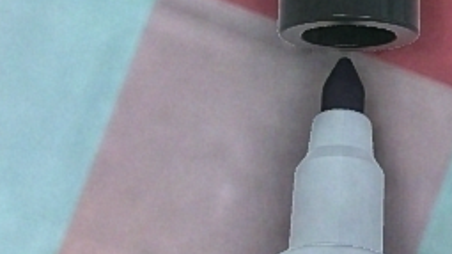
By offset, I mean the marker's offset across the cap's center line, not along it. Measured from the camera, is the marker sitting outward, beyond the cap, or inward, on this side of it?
Outward
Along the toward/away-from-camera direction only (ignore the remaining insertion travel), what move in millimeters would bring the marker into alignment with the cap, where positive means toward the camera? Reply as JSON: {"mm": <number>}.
{"mm": 7.1}
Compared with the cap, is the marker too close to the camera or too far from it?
Too far
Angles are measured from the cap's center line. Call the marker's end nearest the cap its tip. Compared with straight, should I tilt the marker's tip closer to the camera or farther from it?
Closer to the camera.
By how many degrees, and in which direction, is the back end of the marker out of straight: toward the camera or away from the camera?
16°, toward the camera
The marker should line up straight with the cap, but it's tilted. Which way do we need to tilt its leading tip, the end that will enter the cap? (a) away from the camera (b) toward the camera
b
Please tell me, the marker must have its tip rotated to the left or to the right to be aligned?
To the left.
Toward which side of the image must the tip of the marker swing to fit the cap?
Left
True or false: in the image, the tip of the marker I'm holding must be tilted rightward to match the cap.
False
